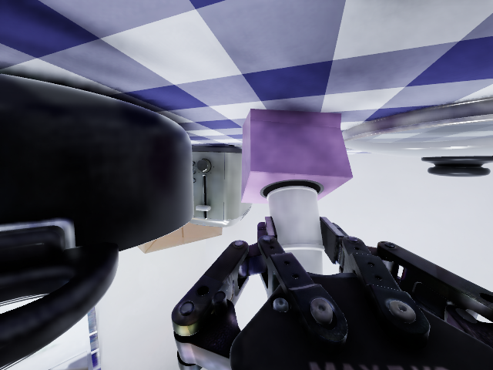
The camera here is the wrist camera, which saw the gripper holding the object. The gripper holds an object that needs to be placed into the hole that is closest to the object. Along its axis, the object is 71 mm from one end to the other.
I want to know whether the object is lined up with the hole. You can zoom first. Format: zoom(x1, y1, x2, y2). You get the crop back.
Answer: zoom(240, 160, 370, 290)
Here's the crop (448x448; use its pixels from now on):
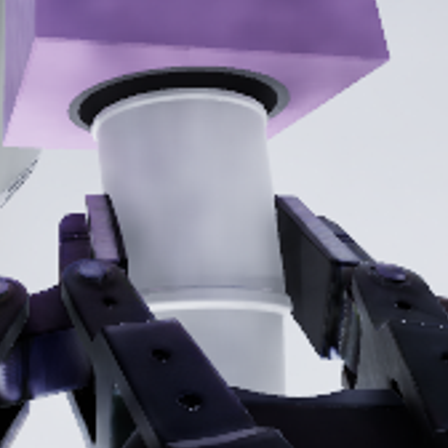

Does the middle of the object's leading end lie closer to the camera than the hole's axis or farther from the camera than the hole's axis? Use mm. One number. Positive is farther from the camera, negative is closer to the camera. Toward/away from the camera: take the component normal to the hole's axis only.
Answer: +3

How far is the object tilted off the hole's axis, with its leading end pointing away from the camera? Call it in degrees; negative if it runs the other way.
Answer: +3.2

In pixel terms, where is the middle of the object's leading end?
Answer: (177, 123)

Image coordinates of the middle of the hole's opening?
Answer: (175, 110)

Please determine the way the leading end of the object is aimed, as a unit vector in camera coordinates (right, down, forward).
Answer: [0.01, -0.89, 0.45]

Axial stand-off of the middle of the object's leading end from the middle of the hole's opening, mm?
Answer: 3 mm

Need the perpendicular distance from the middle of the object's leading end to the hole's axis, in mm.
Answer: 3 mm
